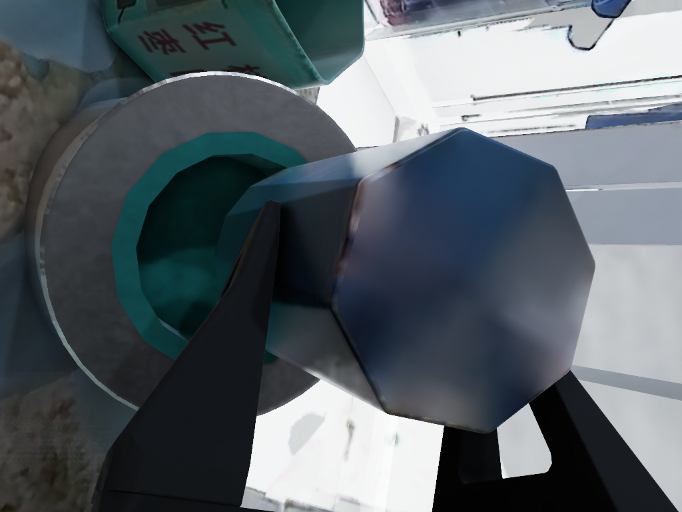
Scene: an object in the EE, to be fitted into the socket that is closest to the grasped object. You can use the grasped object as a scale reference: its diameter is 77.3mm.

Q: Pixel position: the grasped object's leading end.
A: (311, 263)
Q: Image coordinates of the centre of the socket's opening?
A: (241, 254)
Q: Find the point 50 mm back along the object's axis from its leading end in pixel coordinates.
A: (356, 268)
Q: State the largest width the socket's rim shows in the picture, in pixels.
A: 202 px
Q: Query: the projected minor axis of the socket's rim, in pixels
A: 187 px
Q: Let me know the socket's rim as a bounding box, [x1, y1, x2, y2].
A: [137, 153, 326, 351]
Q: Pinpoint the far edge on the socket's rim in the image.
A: (323, 278)
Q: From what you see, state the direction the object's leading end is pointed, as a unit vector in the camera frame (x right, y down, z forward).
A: [-0.34, -0.02, 0.94]
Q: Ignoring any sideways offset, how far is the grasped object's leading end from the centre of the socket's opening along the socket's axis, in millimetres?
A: 11.4 mm
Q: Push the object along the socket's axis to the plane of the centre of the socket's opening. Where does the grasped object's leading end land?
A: (298, 259)
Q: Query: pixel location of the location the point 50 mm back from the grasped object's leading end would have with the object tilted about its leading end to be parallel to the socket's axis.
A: (384, 283)
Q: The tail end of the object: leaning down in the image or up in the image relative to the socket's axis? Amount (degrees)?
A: Up, 2 degrees
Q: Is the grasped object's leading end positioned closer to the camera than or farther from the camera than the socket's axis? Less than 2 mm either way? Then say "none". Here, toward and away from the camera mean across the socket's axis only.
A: Farther
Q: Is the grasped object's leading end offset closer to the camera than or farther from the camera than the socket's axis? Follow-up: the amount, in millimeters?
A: Farther, 25.5 mm
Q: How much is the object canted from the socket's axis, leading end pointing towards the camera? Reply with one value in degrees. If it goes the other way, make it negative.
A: -13
